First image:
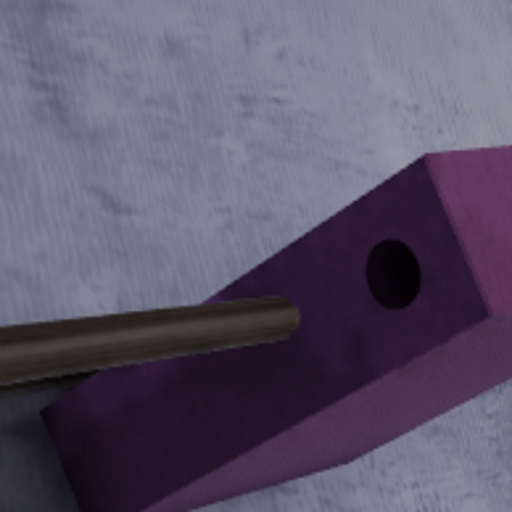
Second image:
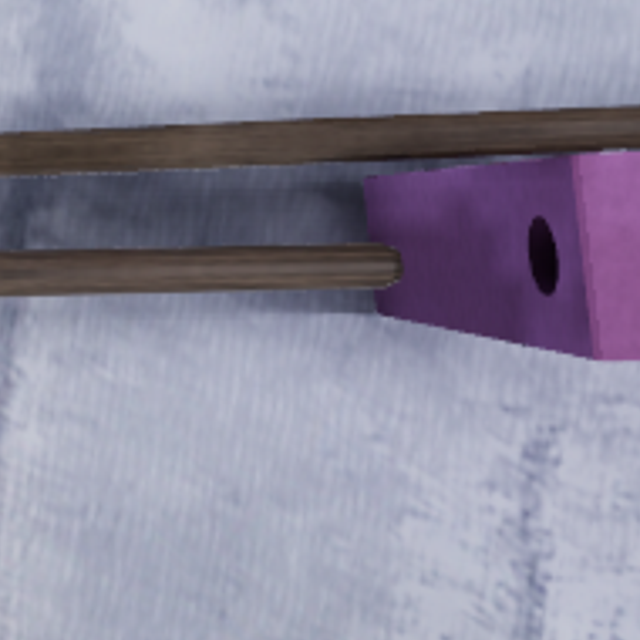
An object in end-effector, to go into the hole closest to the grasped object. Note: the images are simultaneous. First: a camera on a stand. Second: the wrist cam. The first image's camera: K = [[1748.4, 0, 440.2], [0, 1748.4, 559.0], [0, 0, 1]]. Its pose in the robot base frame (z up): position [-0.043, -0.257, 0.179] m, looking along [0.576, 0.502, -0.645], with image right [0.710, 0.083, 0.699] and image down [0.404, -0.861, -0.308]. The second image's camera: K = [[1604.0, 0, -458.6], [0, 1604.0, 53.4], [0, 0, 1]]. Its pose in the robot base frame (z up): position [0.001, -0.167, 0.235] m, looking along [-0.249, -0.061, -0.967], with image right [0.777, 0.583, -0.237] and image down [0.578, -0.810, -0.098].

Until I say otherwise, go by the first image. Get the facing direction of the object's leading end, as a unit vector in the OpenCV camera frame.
[0.56, -0.20, 0.81]
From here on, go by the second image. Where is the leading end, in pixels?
(397, 264)
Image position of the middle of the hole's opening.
(542, 256)
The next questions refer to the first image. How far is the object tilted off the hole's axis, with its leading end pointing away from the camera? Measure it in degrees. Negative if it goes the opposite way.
4
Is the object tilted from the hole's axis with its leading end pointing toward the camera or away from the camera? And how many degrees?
away, 4 degrees
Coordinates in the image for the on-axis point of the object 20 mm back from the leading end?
(156, 334)
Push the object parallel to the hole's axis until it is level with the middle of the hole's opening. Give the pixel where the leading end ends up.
(355, 303)
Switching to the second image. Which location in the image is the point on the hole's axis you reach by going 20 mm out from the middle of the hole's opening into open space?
(315, 263)
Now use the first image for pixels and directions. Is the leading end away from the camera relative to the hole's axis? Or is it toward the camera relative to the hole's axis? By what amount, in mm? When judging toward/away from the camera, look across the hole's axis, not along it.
away, 6.0 mm
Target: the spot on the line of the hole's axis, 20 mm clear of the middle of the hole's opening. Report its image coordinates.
(266, 296)
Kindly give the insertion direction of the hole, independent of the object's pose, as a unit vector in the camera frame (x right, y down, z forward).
[0.60, -0.23, 0.76]
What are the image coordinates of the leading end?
(287, 316)
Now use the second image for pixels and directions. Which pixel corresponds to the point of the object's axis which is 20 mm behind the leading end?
(188, 269)
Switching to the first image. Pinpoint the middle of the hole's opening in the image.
(392, 274)
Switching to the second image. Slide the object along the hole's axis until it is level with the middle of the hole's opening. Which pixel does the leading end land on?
(519, 260)
